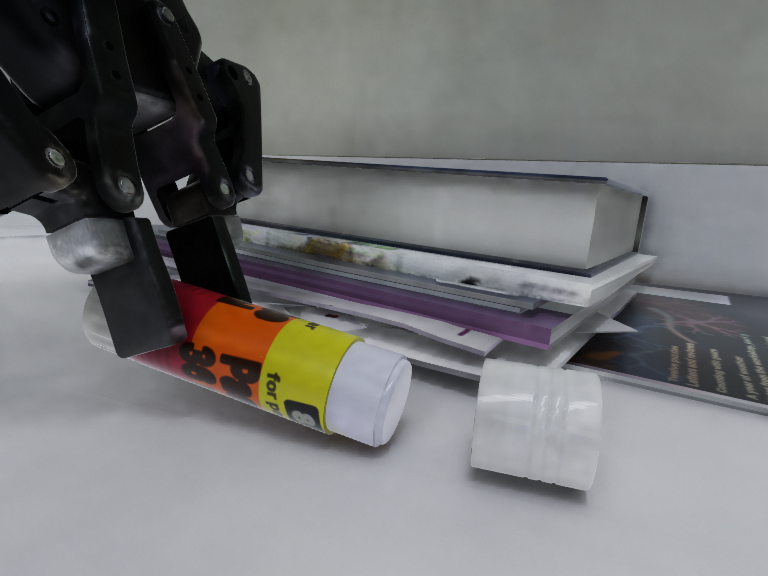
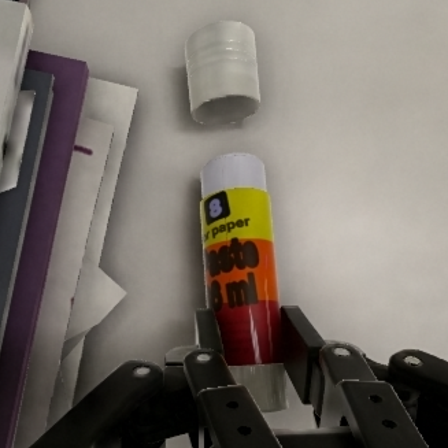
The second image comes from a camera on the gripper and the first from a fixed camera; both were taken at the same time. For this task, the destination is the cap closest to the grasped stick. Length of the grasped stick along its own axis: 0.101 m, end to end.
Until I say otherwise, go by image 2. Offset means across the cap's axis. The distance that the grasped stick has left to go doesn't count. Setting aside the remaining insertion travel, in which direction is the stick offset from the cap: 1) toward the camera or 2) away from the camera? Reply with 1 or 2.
2

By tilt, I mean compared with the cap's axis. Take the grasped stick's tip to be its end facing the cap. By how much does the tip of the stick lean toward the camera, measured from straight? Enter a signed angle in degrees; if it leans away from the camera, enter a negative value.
-8°

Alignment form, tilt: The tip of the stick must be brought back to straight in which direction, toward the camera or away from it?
The tip must be brought back 8° toward the camera.
